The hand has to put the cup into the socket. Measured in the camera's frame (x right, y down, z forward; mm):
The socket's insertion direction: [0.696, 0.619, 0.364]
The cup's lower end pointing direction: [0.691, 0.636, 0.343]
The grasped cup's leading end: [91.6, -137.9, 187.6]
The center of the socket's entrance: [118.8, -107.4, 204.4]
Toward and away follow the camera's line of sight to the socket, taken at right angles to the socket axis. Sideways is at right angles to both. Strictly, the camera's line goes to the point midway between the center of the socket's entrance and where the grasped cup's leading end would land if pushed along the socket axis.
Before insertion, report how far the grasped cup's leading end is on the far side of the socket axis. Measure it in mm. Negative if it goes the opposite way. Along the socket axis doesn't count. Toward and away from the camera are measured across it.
+2.5
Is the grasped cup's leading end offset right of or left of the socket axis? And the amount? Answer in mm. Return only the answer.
4.1 mm right
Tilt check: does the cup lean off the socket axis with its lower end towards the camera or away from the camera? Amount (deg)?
2° towards
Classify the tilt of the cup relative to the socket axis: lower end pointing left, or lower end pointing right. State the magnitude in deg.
0°
